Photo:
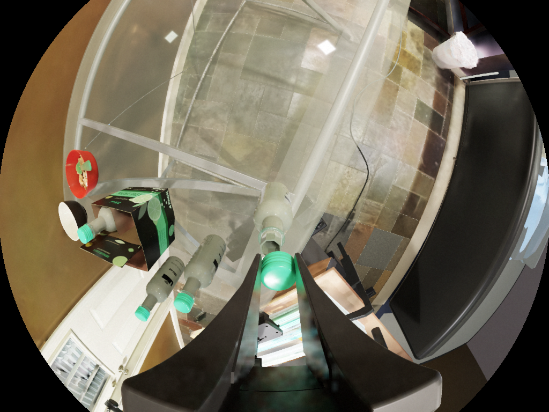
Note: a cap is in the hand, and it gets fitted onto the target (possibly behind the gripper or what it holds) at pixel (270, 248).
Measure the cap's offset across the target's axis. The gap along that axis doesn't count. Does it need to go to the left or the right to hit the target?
left
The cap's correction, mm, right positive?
-6.8 mm
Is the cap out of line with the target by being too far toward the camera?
Yes
